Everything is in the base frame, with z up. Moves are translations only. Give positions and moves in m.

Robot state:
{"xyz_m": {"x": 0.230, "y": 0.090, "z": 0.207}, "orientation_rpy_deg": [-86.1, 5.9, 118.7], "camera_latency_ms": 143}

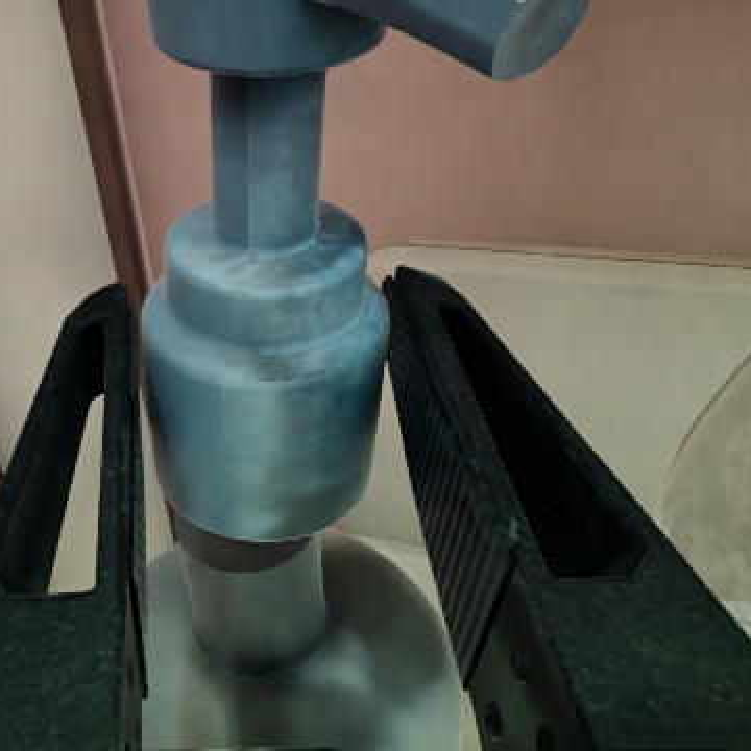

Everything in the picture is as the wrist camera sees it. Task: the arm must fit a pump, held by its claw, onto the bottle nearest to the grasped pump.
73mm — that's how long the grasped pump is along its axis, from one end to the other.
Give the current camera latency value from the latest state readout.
143 ms
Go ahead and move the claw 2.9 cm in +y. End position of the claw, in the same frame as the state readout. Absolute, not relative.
{"x": 0.230, "y": 0.119, "z": 0.207}
